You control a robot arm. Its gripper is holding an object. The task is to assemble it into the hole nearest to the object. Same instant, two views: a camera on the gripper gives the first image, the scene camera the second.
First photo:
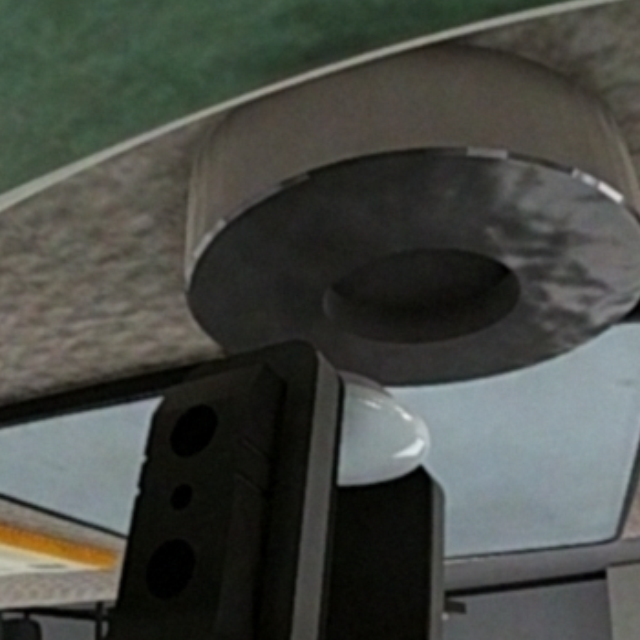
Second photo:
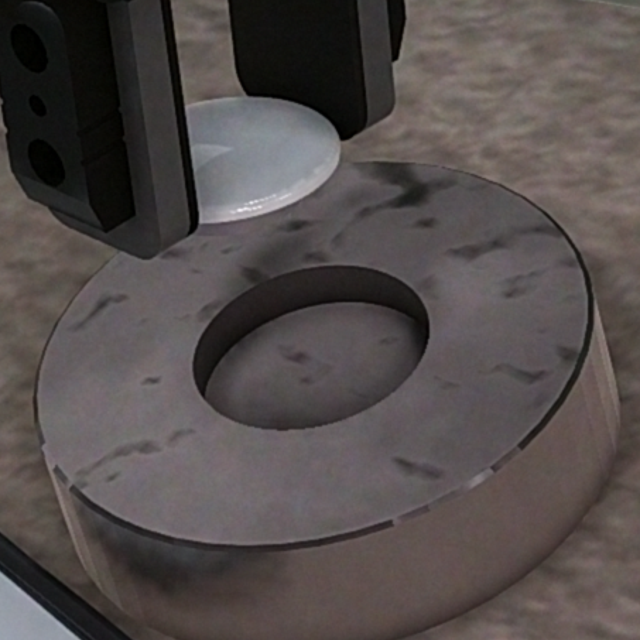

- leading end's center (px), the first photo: (331, 403)
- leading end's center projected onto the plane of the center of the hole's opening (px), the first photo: (327, 312)
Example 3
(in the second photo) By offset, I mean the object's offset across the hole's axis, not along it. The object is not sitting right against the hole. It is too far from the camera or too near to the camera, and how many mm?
Too far from the camera, by 14.0 mm.
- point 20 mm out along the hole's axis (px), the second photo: (276, 226)
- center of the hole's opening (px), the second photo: (310, 346)
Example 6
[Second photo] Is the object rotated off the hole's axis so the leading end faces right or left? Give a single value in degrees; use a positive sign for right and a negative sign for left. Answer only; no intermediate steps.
-7
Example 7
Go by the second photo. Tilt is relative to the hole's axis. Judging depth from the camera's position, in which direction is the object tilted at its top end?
Away from the camera's position
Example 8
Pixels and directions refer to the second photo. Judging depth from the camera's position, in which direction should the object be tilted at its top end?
Toward the camera's position
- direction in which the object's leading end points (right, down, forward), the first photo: [0.12, -0.91, 0.39]
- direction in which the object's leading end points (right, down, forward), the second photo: [0.12, 0.86, 0.49]
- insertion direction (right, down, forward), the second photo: [0.21, 0.74, 0.63]
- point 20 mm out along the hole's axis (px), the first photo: (434, 424)
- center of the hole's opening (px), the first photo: (422, 301)
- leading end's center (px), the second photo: (228, 197)
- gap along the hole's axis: 15.3 mm
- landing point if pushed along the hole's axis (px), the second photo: (255, 288)
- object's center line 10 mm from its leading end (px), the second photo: (218, 128)
